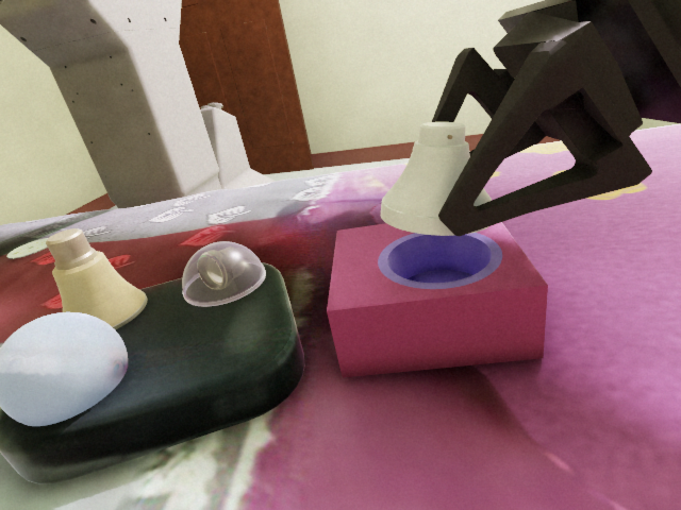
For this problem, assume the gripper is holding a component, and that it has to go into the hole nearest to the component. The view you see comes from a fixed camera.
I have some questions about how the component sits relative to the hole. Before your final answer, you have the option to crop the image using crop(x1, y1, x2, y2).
crop(250, 70, 580, 400)
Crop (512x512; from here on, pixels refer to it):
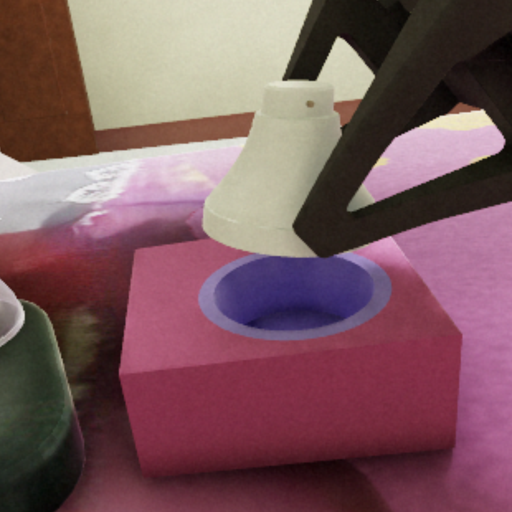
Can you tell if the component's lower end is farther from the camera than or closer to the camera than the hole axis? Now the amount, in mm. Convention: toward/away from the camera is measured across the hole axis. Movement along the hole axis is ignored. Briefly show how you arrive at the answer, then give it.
Bottom at (287, 226), hole at (291, 288)
Gap along the axis ≈ 31.0 mm
Pushed straight in, it lands at (293, 303)
Its miss has a component of 15.2 px closer to the camera
Scale that way ≈ 1.32 px/mm
Offset = 15.2 / 1.32 = 11.5 mm
Final answer: closer, 11.5 mm
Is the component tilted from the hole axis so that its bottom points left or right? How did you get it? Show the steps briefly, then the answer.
Bottom at (287, 226)
30 mm back along its center line: (294, 139)
If it were straight, that would be at (281, 142)
The difference has a component of 13.5 px right
At about 3.15 px/mm, that's 13.5 / 3.15 = 4.3 mm
Its back end leans asin(4.3 / 30) = 8° that way, so its bottom points left
Final answer: left
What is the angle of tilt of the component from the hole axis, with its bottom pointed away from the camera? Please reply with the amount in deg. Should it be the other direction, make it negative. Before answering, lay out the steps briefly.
If it were straight, the component would be seen about 66° from end-on
It's seen about 72° from end-on
Its back end leans 72 - 66 = 6° farther from the camera, so its bottom points closer to the camera
Final answer: -6
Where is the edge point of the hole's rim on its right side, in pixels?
(373, 282)
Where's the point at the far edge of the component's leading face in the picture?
(284, 202)
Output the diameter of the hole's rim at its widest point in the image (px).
161 px
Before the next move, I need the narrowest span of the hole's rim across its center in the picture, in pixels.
77 px
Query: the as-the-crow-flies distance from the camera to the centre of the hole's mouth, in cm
25.4 cm
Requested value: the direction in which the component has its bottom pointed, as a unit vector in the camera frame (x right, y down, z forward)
[0.02, 0.91, 0.41]
